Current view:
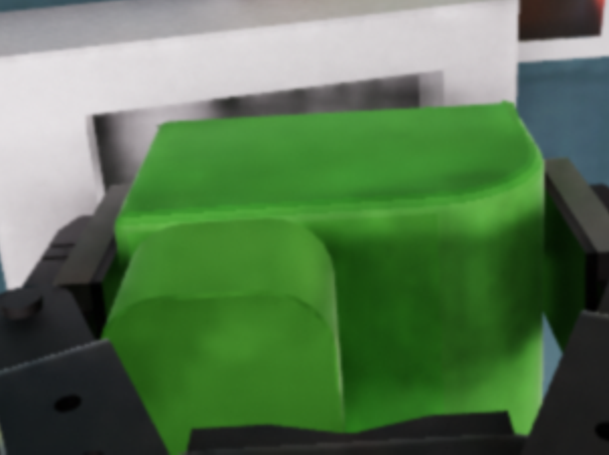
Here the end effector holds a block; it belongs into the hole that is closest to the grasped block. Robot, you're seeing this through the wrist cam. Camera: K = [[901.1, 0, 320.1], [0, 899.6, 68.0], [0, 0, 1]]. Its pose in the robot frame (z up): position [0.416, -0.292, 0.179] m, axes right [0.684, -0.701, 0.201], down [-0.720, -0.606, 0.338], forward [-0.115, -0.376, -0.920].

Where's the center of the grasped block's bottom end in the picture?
(344, 268)
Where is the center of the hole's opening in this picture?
(282, 248)
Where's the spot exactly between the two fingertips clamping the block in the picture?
(341, 227)
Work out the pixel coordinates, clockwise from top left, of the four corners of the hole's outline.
(83, 115), (444, 69), (445, 357), (132, 415)
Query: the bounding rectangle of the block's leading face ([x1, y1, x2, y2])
[156, 98, 514, 419]
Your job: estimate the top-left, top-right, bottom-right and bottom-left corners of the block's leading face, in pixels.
(156, 121), (512, 98), (514, 400), (195, 419)
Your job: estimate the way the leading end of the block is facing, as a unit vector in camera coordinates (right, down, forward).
[0.00, -0.30, 0.96]
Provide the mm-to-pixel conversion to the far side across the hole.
4.4
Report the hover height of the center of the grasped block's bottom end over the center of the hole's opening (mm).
9.2
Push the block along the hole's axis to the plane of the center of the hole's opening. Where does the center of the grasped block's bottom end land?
(334, 243)
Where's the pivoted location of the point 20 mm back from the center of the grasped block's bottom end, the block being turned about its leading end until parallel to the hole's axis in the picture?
(372, 333)
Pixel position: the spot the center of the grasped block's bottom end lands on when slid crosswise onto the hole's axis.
(290, 274)
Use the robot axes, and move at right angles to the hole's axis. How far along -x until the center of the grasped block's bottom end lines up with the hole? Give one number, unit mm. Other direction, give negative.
+7.1
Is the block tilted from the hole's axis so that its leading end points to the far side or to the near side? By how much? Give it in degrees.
6° to the far side
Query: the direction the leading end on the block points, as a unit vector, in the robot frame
[0.10, -0.18, -0.98]
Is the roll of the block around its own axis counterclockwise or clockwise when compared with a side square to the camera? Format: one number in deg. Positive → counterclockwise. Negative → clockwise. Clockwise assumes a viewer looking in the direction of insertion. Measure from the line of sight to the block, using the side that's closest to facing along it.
0
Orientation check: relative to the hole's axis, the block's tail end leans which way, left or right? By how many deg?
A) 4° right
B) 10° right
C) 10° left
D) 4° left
C
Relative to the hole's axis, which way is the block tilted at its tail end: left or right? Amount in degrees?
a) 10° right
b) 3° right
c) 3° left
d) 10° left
d
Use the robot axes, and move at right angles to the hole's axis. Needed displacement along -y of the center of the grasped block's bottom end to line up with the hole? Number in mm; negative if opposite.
-7.3
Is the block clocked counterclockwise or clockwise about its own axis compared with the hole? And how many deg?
0°
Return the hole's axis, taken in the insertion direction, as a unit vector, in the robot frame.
[0.00, 0.00, -1.00]
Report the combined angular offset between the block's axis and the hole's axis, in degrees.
12
